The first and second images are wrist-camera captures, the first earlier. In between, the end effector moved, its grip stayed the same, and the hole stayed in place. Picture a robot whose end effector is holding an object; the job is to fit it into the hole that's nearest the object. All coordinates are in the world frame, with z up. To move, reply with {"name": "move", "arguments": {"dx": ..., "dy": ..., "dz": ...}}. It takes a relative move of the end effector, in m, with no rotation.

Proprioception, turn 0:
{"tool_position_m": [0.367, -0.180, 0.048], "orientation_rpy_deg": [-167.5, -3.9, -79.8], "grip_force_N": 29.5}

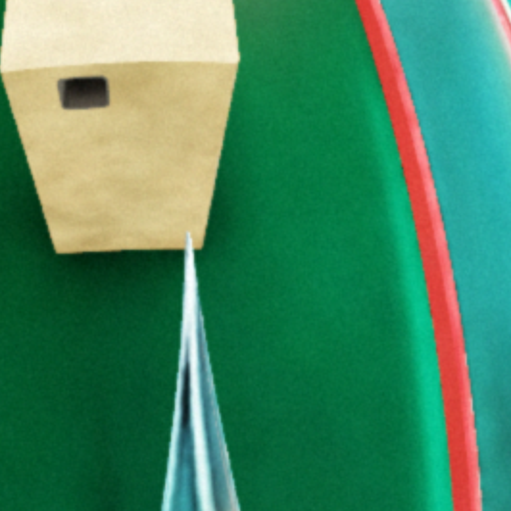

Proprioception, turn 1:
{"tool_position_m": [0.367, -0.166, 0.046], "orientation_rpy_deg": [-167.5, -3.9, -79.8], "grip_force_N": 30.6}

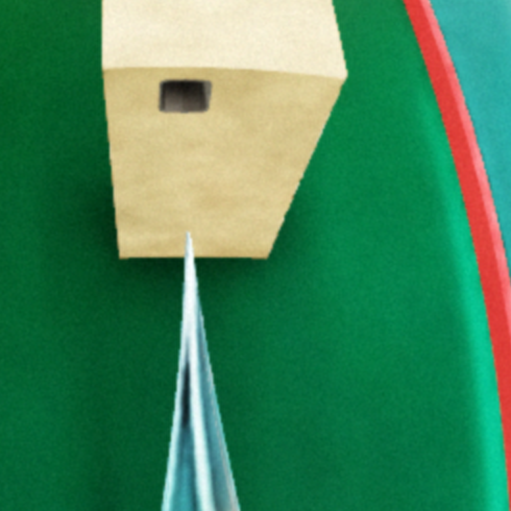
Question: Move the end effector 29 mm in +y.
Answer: {"name": "move", "arguments": {"dx": 0.000, "dy": 0.029, "dz": 0.000}}
